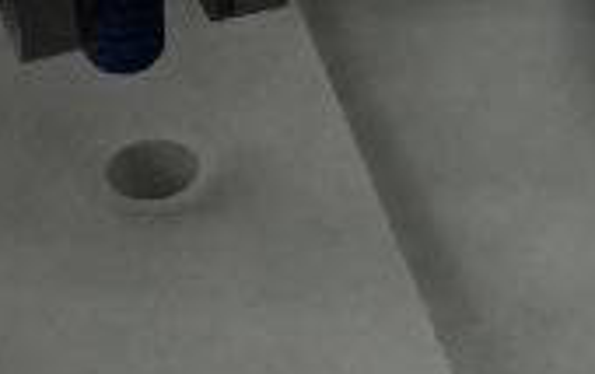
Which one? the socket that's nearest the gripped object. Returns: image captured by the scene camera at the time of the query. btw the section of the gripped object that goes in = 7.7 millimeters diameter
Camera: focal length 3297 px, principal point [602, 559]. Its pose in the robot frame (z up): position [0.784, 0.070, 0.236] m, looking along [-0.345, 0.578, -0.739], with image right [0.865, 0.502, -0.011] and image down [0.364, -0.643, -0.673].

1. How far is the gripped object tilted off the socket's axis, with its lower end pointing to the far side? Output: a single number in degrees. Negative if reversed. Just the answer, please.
+16.4

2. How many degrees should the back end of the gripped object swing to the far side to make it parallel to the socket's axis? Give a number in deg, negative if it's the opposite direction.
+16.4

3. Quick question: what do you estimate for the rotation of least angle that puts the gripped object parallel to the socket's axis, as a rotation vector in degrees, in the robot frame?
[-11, -13, 0]

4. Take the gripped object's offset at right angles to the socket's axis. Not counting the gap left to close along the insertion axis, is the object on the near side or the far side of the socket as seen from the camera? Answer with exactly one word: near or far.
near

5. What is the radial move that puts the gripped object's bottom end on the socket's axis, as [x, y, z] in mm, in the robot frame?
[-2.8, 4.6, 0.0]

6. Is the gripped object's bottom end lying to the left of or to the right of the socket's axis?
left

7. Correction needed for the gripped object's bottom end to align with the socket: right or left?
right
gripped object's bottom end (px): [124, 42]
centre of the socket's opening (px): [152, 168]
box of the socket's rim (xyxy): [107, 138, 197, 198]
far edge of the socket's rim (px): [148, 139]
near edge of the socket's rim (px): [156, 197]
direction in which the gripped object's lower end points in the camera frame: [-0.09, 0.45, 0.89]
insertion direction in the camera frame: [0.01, 0.67, 0.74]

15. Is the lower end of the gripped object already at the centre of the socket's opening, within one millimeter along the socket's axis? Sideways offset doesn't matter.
no
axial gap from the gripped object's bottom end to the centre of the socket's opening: 20.2 mm
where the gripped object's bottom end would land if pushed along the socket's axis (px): [148, 203]
